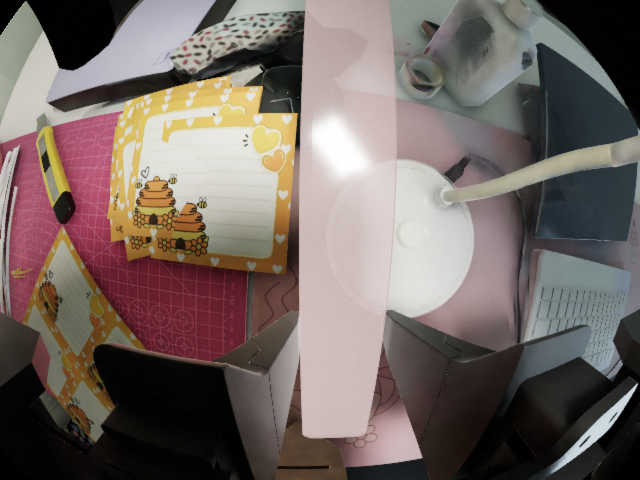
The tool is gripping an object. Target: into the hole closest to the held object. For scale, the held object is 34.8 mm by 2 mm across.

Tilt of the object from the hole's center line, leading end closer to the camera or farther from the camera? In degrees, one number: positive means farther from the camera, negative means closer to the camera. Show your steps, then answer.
Leading end at (334, 436)
50 mm back along its center line: (339, 372)
If it were straight, that would be at (337, 361)
The difference has a component of 9.8 px closer to the camera
At about 0.96 px/mm, that's 9.8 / 0.96 = 10.2 mm
Its back end leans asin(10.2 / 50) = 12° that way, so its leading end points farther from the camera
Final answer: 12
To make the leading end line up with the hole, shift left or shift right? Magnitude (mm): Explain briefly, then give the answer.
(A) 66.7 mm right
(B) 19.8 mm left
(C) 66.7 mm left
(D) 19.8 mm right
Leading end at (334, 436), hole at (299, 467)
Gap along the axis ≈ 26.4 mm
Pushed straight in, it lands at (332, 465)
Its miss has a component of 33.4 px right
Scale that way ≈ 1.69 px/mm
Offset = 33.4 / 1.69 = 19.8 mm
Final answer: B
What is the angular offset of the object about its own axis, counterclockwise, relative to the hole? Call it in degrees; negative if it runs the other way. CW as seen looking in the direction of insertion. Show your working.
Across its leading end, its midline runs from (303, 436) to (364, 434)
Matched to the hole, that would run from (303, 437) to (364, 433)
So it's rolled about 2° clockwise
Final answer: -2
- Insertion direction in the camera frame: [-0.01, 1.00, -0.01]
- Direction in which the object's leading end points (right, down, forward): [-0.02, 0.98, 0.19]
